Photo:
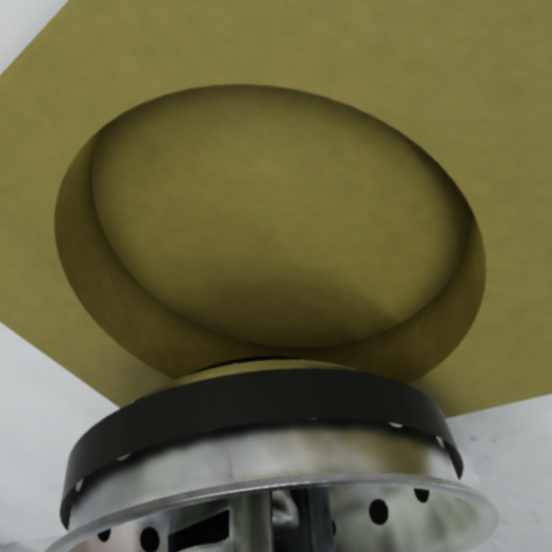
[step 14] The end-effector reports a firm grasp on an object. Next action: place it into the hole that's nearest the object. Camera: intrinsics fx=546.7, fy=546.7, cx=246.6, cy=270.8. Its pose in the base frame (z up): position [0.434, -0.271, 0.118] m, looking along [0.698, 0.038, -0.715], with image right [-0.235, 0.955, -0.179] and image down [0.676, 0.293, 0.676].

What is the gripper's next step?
Swing the object's rear end 17° left and 4° to the near side, pivoting on its leading end. Shift the object 4.2 mm left and 29.7 mm to the near side. Then slide it straight in.

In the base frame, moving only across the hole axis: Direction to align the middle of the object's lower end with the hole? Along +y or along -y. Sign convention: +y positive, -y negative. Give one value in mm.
-7.7

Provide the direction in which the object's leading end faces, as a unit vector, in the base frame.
[-0.03, -0.29, -0.96]

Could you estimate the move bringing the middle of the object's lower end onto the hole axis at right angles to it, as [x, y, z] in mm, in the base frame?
[-29.0, -7.7, 0.0]

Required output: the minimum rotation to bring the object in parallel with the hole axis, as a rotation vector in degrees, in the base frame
[17, -2, 0]

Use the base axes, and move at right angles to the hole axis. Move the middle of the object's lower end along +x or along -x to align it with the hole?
-x

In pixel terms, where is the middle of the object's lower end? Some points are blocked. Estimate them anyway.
(253, 407)

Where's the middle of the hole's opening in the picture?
(258, 287)

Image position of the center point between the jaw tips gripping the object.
(252, 431)

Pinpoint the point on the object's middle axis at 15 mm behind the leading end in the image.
(261, 475)

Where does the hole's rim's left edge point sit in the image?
(55, 243)

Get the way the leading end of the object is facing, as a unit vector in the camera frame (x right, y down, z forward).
[-0.10, -0.75, 0.65]

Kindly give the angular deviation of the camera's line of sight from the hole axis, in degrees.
46°

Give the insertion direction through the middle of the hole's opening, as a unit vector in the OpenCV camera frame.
[0.18, -0.68, 0.71]

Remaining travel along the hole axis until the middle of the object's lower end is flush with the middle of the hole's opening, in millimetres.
7.6 mm

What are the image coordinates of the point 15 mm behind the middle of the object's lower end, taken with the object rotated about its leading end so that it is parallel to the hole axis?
(240, 471)

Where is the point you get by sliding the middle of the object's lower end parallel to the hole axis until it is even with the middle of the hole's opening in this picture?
(258, 379)

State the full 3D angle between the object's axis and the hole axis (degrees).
17°
